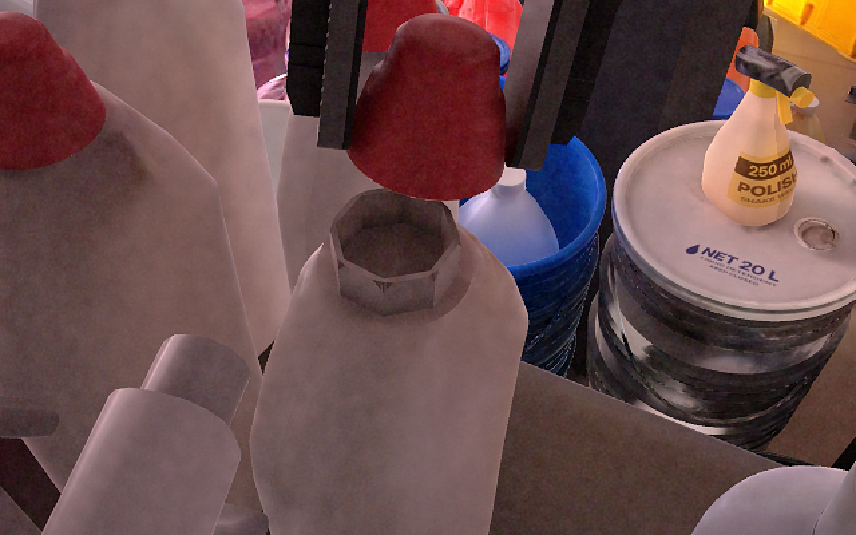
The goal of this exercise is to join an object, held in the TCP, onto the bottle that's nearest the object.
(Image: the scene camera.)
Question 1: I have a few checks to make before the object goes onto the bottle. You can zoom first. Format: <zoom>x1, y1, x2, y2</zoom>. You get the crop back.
<zoom>260, 0, 660, 400</zoom>
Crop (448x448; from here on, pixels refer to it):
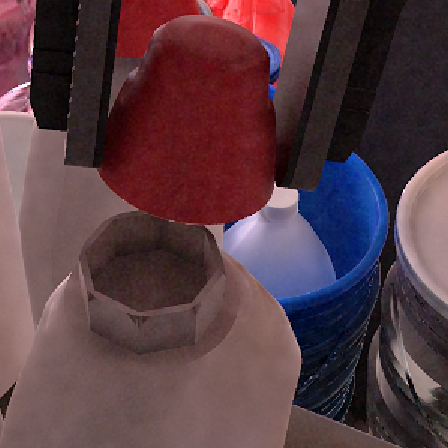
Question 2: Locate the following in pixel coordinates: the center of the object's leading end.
[184, 171]
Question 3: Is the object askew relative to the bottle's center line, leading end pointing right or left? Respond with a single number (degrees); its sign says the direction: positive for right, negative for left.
-10
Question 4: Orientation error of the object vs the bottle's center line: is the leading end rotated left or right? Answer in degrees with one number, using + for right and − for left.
-10
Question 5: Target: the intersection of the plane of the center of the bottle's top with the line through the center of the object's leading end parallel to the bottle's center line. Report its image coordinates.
[183, 208]
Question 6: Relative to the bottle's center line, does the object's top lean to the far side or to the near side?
far side
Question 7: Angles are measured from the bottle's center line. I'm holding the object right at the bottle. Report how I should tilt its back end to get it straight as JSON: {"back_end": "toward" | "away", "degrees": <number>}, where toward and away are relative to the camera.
{"back_end": "toward", "degrees": 8}
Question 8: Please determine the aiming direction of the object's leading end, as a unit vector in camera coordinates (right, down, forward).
[-0.18, 0.73, 0.66]
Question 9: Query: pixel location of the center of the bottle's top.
[151, 259]
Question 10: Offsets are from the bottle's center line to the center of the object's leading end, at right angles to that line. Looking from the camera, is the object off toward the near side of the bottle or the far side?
Far side
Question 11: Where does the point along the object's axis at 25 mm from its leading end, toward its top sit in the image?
[210, 55]
